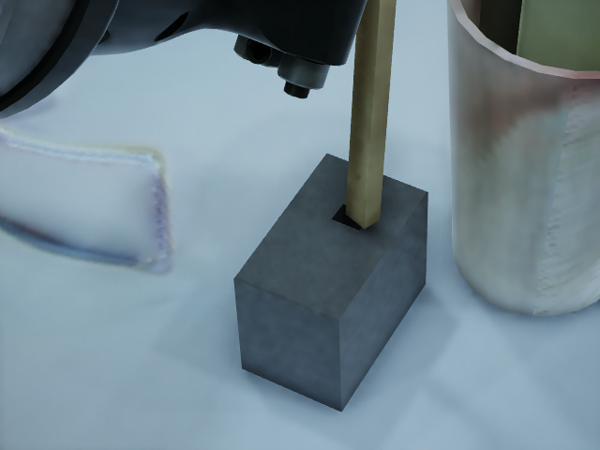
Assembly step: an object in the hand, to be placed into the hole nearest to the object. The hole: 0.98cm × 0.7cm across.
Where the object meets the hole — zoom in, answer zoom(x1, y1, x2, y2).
zoom(330, 140, 450, 260)
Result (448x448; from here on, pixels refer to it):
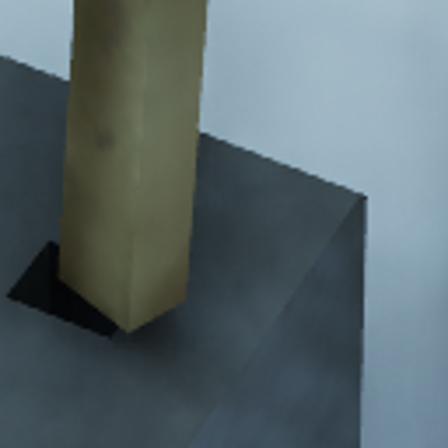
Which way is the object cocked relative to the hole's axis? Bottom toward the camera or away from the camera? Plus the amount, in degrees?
toward, 4°
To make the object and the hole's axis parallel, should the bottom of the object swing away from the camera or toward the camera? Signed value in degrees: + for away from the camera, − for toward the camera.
4
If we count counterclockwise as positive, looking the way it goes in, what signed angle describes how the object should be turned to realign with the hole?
20°
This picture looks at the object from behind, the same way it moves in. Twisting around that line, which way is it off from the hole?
Clockwise.
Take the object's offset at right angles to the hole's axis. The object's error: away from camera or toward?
Toward the camera.
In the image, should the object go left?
Yes
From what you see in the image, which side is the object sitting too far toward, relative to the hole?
The right
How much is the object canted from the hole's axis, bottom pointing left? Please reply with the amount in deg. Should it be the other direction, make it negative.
3
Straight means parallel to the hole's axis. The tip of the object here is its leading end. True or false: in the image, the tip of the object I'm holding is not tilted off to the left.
False
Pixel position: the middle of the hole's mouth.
(79, 289)
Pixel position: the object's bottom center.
(121, 290)
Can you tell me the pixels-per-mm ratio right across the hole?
12.4
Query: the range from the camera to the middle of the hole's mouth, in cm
58.1 cm
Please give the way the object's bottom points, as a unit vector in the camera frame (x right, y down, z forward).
[-0.02, 0.70, 0.71]
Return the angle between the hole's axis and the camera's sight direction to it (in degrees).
41°
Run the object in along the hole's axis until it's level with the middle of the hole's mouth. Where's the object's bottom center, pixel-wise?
(121, 307)
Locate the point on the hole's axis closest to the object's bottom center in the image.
(79, 271)
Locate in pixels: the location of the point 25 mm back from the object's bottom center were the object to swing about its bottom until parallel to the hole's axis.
(118, 79)
